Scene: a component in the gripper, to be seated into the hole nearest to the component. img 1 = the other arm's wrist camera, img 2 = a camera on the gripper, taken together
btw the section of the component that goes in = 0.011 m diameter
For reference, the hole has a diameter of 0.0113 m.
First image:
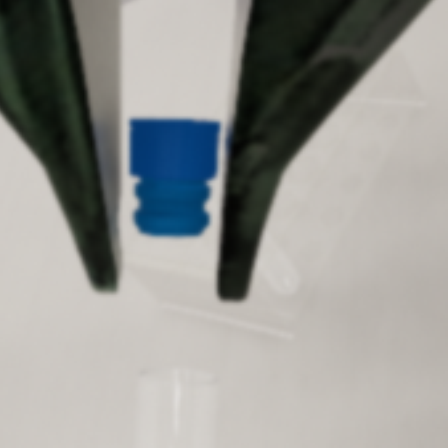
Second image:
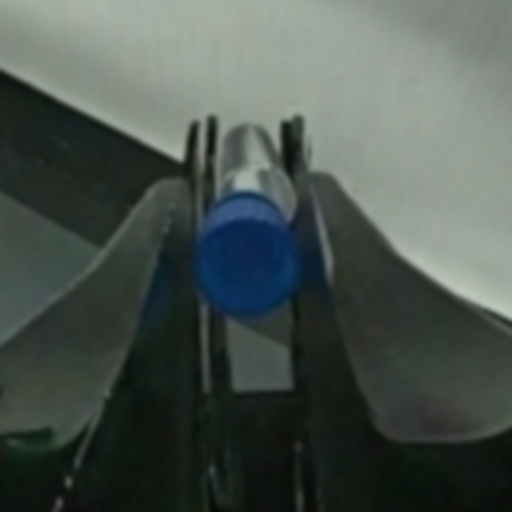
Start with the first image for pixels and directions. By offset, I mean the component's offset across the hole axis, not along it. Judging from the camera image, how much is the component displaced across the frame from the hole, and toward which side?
2.0 mm toward the left

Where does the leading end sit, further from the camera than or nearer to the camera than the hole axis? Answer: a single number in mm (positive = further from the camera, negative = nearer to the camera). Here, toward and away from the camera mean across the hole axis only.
0.4

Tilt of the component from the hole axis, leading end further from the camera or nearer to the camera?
further

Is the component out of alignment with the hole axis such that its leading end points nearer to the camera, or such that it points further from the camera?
further

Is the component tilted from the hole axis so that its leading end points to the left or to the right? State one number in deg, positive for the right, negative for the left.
0

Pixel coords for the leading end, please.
(170, 232)

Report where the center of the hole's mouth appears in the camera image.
(178, 375)

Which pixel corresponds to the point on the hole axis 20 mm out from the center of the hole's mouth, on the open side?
(184, 242)

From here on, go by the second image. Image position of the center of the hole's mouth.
(255, 201)

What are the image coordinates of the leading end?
(244, 225)

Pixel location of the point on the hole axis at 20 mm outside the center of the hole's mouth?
(259, 225)

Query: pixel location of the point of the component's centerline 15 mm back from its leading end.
(246, 263)

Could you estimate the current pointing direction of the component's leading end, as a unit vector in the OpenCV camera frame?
[-0.01, -0.10, 0.99]

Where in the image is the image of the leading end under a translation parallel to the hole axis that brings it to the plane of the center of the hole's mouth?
(242, 199)

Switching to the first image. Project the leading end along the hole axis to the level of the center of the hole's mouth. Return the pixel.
(164, 374)

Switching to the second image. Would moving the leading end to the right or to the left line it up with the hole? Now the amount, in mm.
right, 2.1 mm
